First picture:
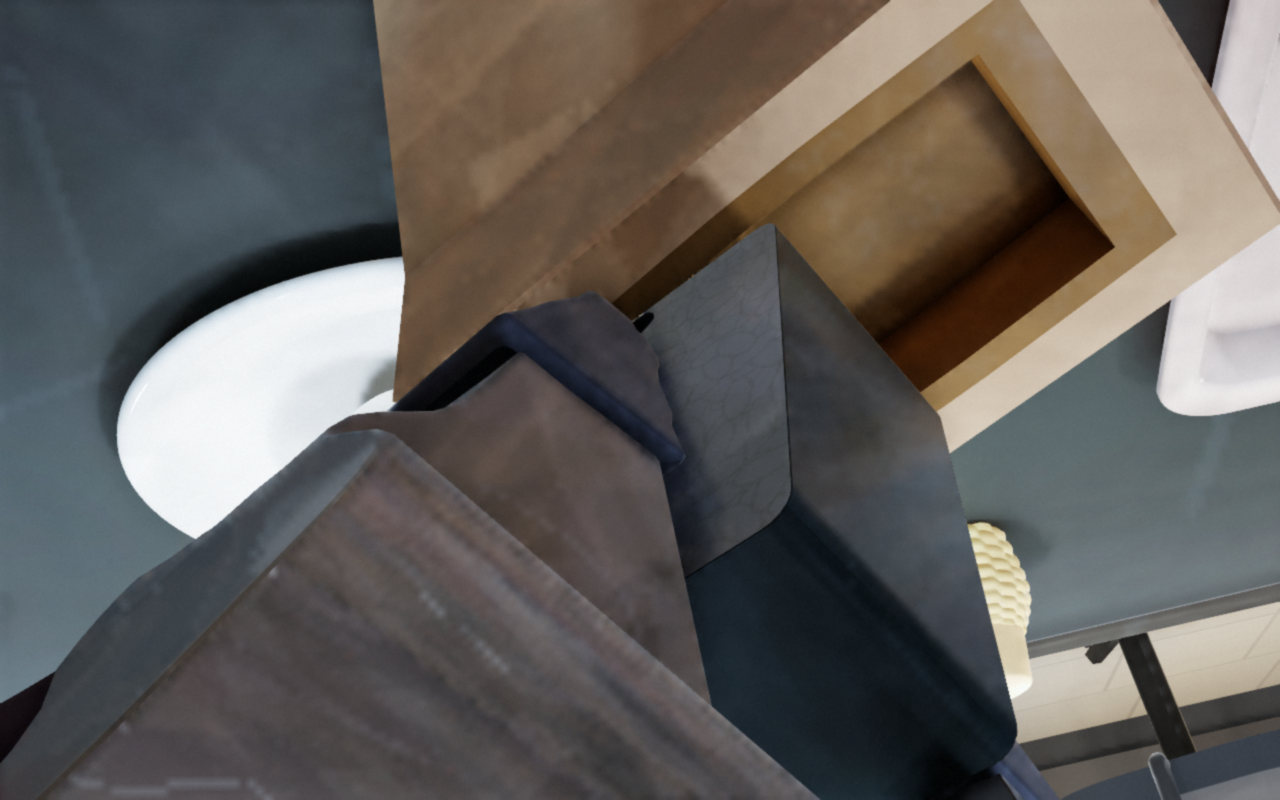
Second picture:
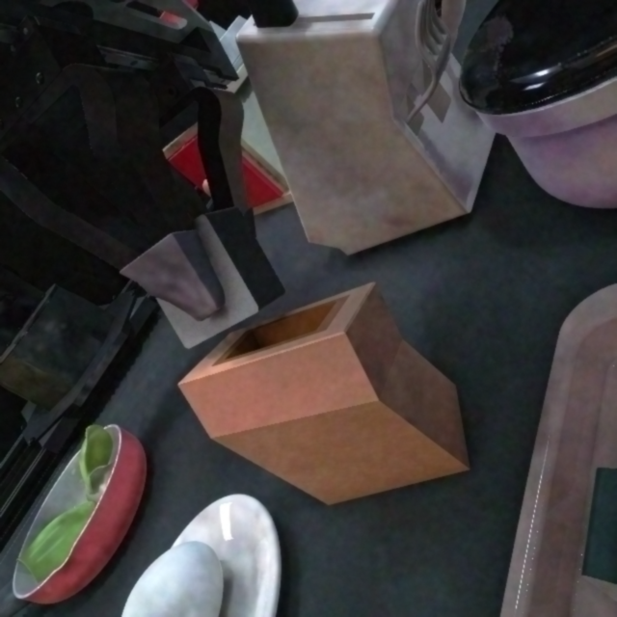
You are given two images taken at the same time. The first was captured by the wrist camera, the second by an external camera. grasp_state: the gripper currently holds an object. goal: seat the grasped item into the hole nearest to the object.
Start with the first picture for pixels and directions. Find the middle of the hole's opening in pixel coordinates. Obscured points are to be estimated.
(858, 299)

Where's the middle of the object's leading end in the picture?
(675, 439)

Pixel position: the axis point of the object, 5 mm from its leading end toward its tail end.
(672, 474)

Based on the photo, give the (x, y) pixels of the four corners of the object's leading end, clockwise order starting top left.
(428, 472), (773, 215), (937, 405), (594, 623)

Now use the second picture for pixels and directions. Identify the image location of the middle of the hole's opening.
(280, 330)

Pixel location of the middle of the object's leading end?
(237, 321)

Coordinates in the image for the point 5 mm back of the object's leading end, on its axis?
(230, 309)

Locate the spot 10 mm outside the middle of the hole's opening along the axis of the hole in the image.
(267, 305)

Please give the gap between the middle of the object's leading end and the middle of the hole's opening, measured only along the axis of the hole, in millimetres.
7.3 mm

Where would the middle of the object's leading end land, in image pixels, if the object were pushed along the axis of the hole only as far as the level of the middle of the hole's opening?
(246, 338)

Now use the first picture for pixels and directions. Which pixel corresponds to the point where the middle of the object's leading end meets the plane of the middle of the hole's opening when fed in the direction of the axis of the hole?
(664, 392)

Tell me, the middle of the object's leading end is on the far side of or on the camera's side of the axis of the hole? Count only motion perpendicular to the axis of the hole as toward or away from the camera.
Far side

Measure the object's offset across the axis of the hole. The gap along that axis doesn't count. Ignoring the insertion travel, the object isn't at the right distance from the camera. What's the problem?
It's too far from the camera.

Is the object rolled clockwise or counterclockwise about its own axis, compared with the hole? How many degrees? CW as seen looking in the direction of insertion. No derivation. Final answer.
Counterclockwise, 1 deg

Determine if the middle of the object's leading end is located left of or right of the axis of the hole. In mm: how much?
Left, 18.2 mm

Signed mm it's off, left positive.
18.2 mm

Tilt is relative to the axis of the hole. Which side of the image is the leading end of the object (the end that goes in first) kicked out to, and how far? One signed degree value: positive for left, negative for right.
-9°

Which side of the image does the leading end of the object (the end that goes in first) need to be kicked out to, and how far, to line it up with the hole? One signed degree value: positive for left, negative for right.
9°

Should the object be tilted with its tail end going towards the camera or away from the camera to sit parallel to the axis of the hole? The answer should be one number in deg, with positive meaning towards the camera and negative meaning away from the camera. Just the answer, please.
-4

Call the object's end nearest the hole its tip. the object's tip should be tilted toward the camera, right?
yes
